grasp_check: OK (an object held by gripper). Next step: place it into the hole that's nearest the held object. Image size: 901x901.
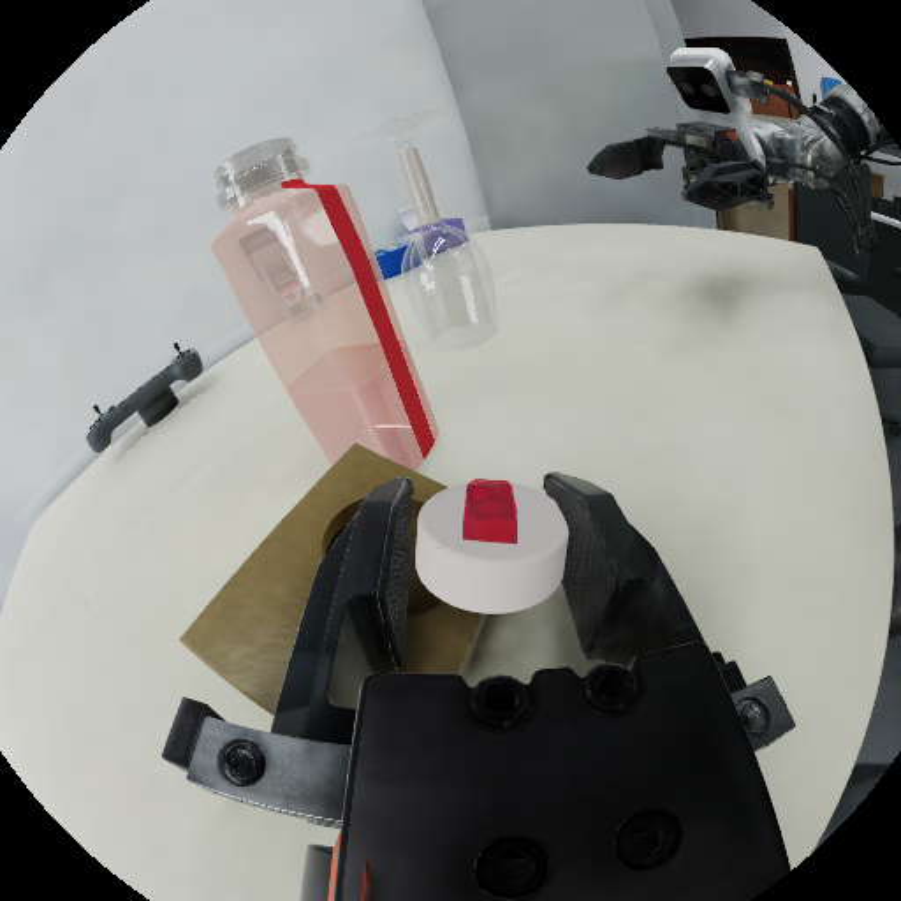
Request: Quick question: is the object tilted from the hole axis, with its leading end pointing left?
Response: No
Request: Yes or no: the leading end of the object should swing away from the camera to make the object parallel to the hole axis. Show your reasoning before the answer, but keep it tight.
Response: If it were straight, the object would be seen about 35° from end-on
It's seen about 50° from end-on
Its rear end leans 50 - 35 = 15° away from the camera, so its leading end points towards the camera
So: Yes
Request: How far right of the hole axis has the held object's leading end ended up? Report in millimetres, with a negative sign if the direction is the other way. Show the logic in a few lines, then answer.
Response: Leading end at (490, 559), hole at (393, 550)
Gap along the axis ≈ 10.0 mm
Pushed straight in, it lands at (480, 576)
Its miss has a component of 90.6 px right
Scale that way ≈ 3.49 px/mm
Offset = 90.6 / 3.49 = 26.0 mm
So: 26.0
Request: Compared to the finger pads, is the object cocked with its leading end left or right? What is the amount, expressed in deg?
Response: Left, 1°
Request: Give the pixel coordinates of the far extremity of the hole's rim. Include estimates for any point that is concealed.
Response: (418, 500)
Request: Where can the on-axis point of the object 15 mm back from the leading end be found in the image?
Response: (494, 512)
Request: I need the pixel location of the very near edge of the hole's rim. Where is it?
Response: (363, 611)
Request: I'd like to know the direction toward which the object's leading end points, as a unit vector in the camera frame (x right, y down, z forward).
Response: [0.00, 0.92, 0.39]
